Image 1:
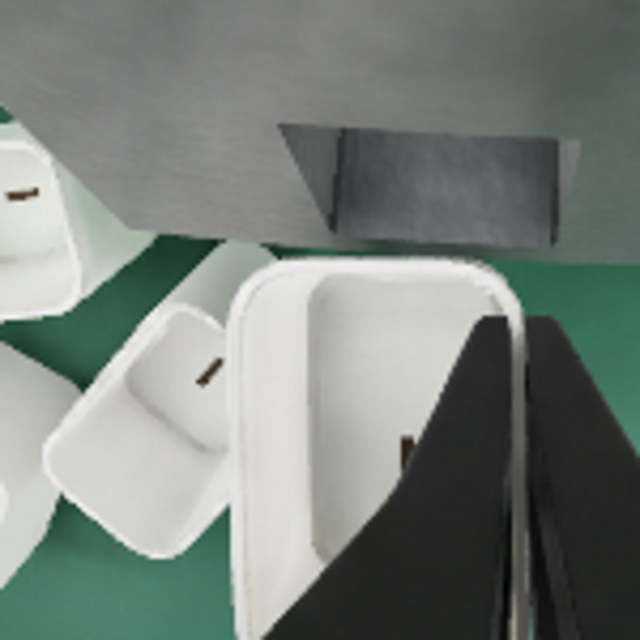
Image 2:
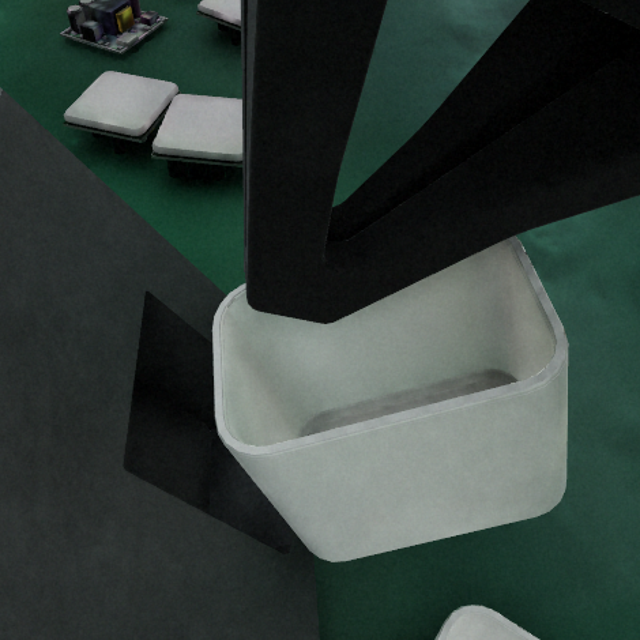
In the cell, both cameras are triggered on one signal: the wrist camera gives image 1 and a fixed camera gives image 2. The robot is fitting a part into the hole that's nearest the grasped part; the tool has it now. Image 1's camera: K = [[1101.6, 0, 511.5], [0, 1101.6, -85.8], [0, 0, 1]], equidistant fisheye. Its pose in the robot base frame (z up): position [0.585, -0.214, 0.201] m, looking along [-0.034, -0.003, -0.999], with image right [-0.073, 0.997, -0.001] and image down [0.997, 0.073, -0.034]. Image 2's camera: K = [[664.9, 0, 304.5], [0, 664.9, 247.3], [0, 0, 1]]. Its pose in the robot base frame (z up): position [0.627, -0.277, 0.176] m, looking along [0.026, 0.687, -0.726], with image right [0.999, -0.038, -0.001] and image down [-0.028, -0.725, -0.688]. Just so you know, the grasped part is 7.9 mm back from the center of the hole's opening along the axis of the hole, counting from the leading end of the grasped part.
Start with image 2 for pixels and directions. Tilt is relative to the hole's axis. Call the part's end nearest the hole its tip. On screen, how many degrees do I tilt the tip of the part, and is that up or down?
4°, down

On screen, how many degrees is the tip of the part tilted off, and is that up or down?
4°, up
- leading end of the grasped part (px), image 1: (392, 258)

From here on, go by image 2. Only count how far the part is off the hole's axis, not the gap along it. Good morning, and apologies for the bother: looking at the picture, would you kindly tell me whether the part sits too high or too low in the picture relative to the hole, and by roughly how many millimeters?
Too low, by 4 mm
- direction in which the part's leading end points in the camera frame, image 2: [-0.95, 0.28, 0.11]
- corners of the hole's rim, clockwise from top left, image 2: (145, 289), (284, 402), (291, 558), (122, 469)
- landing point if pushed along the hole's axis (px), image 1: (397, 193)
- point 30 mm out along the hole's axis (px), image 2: (382, 370)

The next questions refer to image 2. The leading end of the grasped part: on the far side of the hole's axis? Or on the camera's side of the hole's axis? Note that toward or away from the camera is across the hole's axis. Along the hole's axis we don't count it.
camera's side

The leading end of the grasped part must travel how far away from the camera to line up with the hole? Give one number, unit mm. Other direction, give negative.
3
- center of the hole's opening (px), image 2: (221, 428)

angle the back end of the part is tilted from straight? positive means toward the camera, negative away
-14°

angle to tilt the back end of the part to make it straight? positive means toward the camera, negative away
+14°
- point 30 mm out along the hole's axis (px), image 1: (419, 450)

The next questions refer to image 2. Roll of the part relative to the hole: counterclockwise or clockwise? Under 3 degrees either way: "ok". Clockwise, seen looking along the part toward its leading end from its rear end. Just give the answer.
ok

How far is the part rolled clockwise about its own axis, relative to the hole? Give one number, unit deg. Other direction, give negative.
0
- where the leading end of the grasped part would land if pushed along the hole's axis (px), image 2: (219, 452)
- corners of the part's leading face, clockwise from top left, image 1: (254, 255), (494, 257), (495, 258), (319, 256)
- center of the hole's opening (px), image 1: (436, 196)
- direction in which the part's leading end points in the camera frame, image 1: [-0.02, -0.95, 0.30]
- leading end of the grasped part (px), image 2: (260, 438)

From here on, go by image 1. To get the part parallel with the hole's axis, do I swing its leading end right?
yes

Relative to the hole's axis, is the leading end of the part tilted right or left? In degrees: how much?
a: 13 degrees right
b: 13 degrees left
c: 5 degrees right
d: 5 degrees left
d

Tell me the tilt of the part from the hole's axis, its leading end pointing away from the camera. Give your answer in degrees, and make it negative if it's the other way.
-14

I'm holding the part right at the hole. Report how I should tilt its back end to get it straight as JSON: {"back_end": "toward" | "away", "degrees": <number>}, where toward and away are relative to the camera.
{"back_end": "toward", "degrees": 14}
